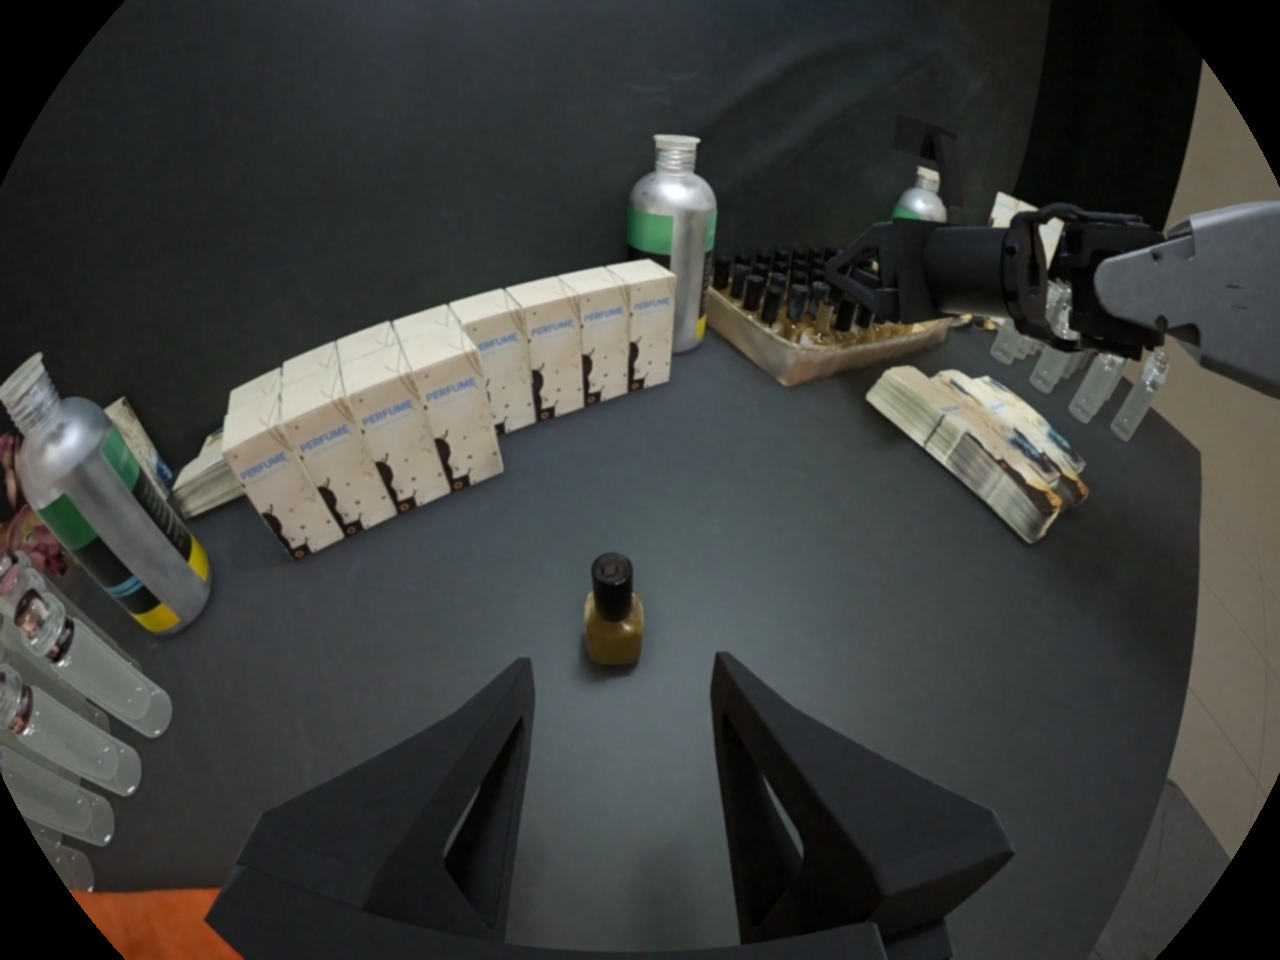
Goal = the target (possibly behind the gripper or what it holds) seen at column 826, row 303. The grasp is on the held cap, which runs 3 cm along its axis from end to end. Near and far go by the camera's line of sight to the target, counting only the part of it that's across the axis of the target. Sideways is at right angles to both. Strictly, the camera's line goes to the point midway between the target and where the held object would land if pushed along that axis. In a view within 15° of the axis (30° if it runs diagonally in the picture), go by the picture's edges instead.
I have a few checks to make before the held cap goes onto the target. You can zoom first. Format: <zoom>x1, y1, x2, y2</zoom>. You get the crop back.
<zoom>780, 260, 880, 360</zoom>
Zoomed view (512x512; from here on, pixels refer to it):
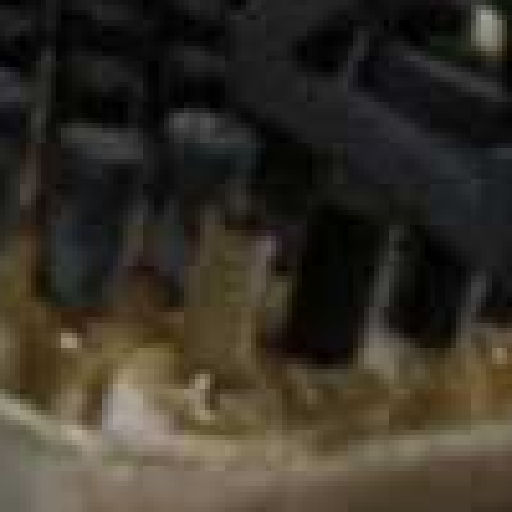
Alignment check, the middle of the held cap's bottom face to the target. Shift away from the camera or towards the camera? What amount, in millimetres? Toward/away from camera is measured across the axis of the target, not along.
Unclear from this view: probably between 0 mm and 10 mm away. I'd look again from closer, or from another side.
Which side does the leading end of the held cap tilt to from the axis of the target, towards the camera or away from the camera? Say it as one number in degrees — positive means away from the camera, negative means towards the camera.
5
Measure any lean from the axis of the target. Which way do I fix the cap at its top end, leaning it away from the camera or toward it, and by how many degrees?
Away from the camera, 5°
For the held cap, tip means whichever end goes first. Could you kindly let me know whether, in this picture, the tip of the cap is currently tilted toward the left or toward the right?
The tip is tilted toward the left.
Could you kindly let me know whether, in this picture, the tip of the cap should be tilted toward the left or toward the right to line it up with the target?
The tip should be tilted toward the right.
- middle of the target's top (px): [239, 224]
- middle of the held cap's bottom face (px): [277, 126]
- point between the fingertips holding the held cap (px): [278, 49]
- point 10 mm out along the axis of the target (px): [252, 169]
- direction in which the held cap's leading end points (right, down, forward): [-0.10, 0.60, 0.79]
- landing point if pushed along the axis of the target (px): [251, 231]
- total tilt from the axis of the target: 8°
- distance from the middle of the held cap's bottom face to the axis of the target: 3 mm
